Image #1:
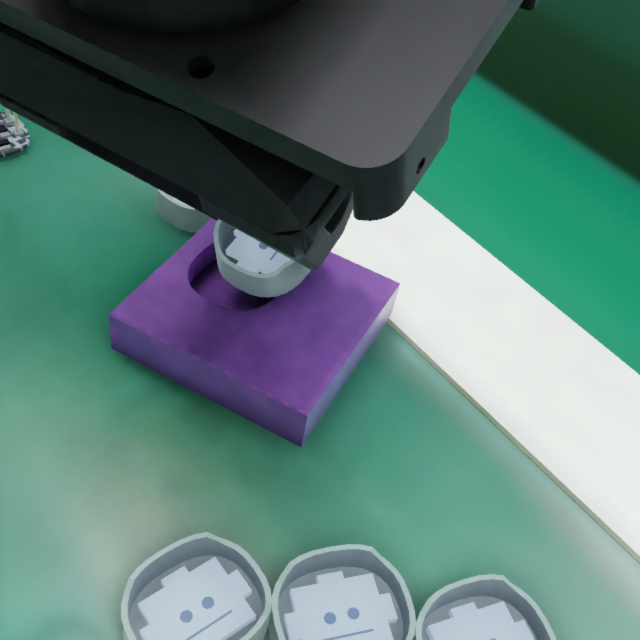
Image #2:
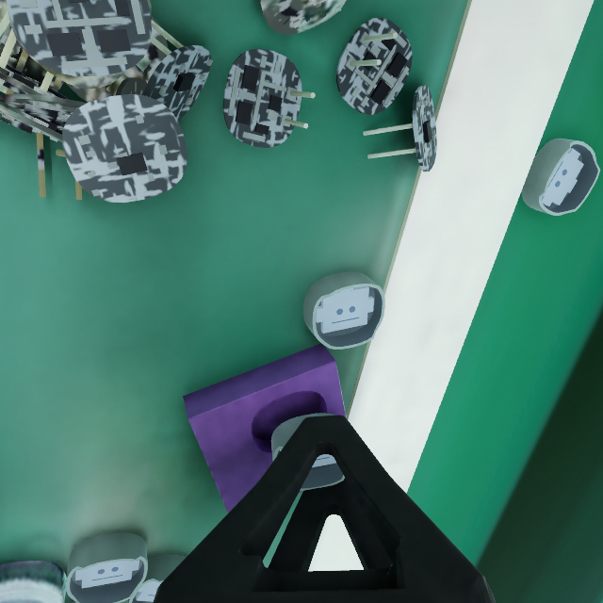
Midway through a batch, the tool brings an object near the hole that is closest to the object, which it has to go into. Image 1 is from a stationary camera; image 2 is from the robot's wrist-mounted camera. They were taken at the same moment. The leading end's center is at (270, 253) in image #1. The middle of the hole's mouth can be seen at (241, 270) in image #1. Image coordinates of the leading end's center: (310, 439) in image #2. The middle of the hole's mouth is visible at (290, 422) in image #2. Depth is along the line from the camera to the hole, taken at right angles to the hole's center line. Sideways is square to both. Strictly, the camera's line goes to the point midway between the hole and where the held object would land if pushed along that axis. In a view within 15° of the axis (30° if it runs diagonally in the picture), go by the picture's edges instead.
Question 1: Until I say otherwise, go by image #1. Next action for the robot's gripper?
Tilt the object's rear end 7° to the right and 12° away from the viewer, pivoting on its leading end. Shift the object 7.2 mm to the left and 1.5 mm toward the viewer. Then push it straight in.
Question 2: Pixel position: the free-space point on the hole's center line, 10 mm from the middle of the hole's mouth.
(244, 242)
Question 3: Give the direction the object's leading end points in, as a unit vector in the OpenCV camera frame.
[-0.01, 0.53, 0.85]
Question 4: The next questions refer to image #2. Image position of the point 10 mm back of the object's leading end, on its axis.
(314, 460)
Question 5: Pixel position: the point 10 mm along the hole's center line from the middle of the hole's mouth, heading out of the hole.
(299, 440)
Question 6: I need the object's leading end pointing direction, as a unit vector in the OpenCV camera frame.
[-0.12, -0.47, 0.87]
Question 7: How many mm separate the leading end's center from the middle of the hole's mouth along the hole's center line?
6.0 mm
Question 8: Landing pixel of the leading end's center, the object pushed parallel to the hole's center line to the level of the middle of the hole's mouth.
(304, 428)
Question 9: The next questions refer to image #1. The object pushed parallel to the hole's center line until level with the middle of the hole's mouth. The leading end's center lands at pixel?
(268, 269)
